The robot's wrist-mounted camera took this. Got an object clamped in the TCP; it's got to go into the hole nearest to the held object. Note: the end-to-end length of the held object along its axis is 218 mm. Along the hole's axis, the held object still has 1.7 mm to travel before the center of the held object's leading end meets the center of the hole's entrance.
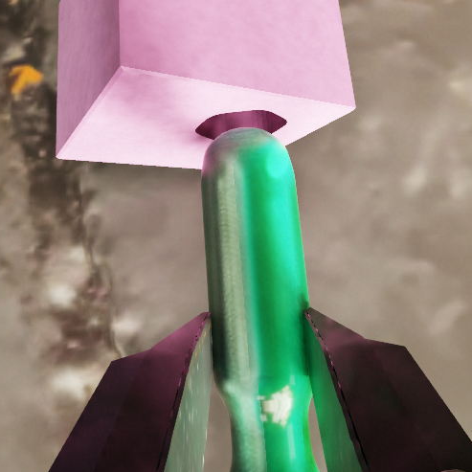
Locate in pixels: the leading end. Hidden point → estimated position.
[242, 130]
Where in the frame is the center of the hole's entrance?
[241, 126]
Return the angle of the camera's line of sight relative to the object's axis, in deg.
71°
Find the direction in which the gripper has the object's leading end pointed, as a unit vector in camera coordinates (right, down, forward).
[-0.08, -0.96, 0.27]
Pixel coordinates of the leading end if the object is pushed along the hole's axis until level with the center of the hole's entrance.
[241, 123]
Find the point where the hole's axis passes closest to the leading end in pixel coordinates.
[241, 133]
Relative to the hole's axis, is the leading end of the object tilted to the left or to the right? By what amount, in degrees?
0°
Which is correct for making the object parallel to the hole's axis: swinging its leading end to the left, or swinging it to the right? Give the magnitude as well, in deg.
0°
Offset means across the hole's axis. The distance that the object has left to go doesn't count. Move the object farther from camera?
Yes
